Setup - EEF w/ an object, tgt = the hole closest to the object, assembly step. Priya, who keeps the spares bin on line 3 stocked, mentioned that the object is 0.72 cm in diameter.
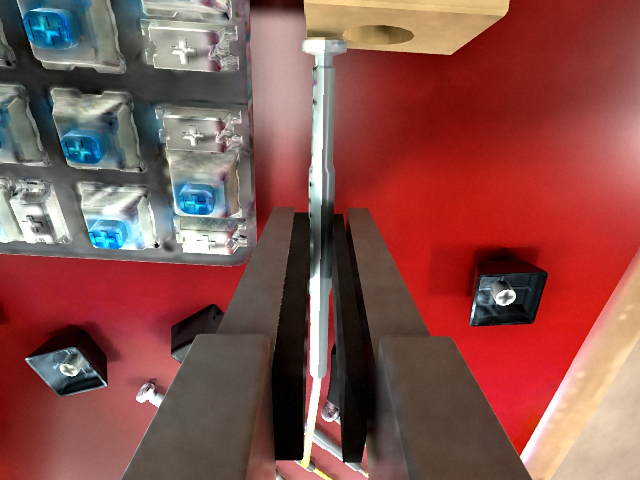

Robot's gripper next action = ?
Tilt the object's back end 12° nearer to the camera, pivoting on its leading end. Shift the object 8.4 mm to the right. Then push it straight in.
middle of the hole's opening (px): x=378, y=35
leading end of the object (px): x=324, y=37
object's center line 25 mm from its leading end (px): x=319, y=190
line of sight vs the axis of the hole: 75°
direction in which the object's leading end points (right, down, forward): [0.03, -0.91, -0.40]
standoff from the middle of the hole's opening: 0.7 mm
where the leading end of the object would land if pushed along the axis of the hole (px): x=324, y=32
